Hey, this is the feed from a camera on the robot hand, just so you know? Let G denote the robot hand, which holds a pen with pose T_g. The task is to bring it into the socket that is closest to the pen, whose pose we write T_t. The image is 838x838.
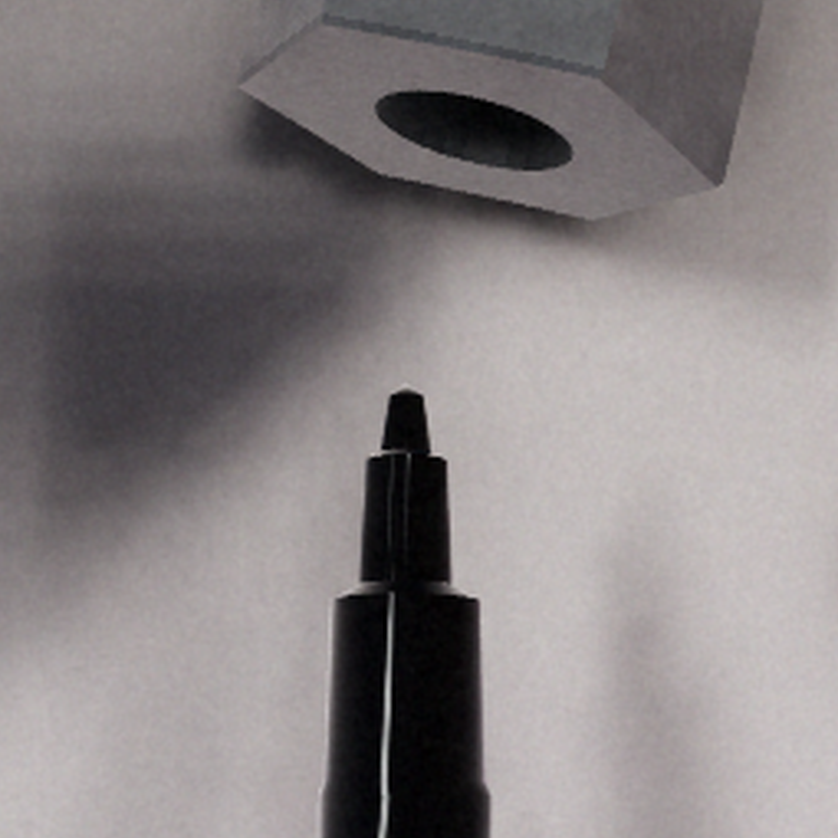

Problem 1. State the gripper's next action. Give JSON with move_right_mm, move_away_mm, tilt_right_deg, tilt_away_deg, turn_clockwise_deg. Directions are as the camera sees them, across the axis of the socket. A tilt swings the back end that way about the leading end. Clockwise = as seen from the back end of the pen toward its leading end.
{"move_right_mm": 0.1, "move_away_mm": 3.6, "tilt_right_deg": -14, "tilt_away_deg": 5, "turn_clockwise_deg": 0}
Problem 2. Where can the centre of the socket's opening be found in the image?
[473, 132]
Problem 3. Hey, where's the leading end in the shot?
[406, 382]
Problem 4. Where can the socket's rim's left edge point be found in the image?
[374, 107]
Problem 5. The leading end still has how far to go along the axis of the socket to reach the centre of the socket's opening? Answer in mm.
19.9 mm
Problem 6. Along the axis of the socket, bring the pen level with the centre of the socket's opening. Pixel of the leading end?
[476, 116]
